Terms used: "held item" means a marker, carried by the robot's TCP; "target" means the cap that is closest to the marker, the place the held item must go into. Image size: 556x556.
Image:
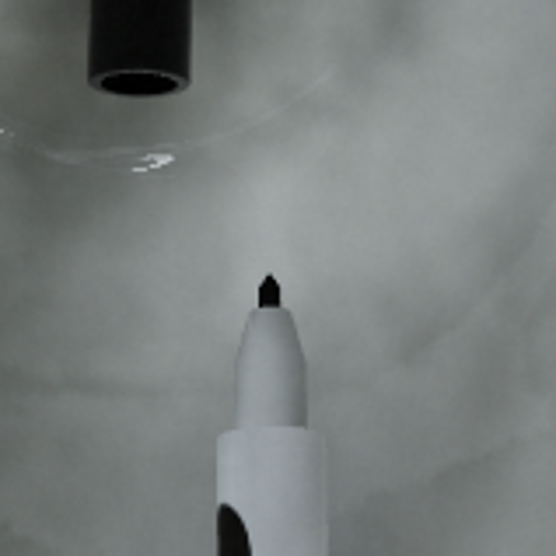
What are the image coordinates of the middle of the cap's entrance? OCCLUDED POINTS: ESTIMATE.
(138,84)
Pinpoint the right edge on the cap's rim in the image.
(177,84)
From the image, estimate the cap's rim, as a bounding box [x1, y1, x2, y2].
[100, 72, 177, 95]
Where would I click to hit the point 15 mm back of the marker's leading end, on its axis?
(270,427)
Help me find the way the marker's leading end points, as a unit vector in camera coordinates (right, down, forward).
[0.00, -0.99, 0.14]
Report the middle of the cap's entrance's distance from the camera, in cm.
19.1 cm
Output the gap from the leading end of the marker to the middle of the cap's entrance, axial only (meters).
0.0186
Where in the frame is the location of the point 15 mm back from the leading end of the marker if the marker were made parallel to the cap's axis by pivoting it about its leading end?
(266,431)
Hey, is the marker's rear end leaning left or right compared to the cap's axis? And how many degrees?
1° right
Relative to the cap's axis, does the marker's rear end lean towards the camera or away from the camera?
Towards
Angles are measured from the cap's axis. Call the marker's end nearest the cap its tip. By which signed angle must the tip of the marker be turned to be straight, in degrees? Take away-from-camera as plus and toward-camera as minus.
-7°
